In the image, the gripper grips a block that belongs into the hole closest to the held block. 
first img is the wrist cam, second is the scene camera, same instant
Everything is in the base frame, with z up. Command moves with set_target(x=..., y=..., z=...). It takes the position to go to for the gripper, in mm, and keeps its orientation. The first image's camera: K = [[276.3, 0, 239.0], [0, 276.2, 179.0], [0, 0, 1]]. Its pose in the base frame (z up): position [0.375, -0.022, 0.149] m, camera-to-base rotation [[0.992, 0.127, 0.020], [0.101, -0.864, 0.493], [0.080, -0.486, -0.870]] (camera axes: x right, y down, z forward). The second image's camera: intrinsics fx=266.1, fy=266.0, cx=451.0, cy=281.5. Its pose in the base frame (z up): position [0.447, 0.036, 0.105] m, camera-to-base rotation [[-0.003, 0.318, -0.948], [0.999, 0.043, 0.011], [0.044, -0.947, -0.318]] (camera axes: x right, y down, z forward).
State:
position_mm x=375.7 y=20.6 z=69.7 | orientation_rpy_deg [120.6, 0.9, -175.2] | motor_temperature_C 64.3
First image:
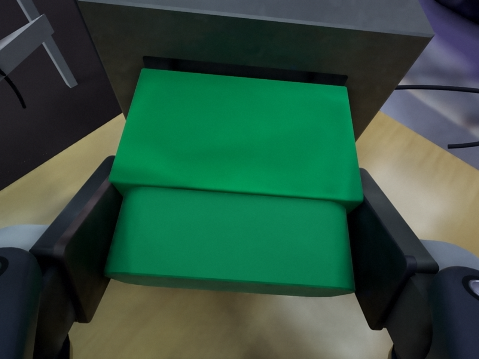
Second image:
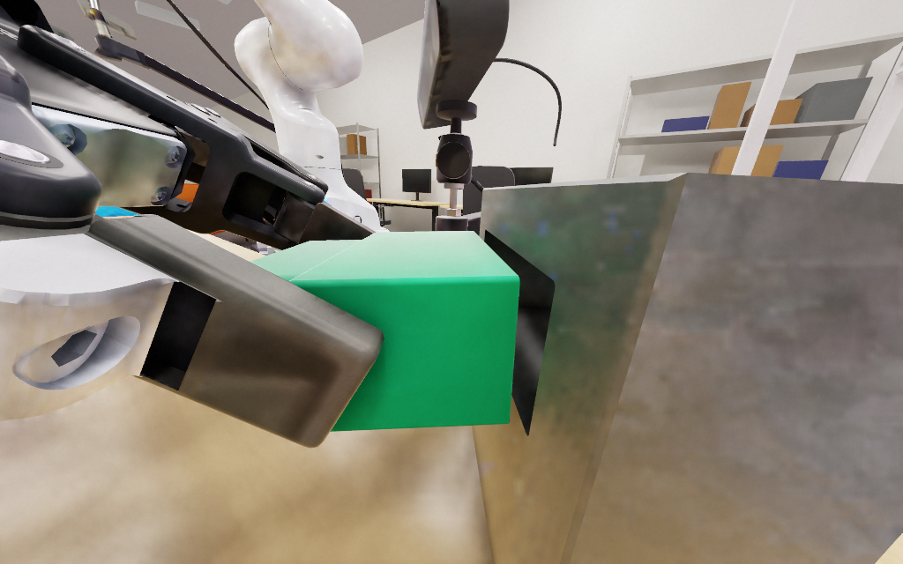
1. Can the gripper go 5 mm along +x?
set_target(x=380.7, y=20.6, z=69.7)

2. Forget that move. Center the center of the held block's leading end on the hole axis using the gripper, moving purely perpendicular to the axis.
set_target(x=375.9, y=20.6, z=68.9)

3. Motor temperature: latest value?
64.3 C
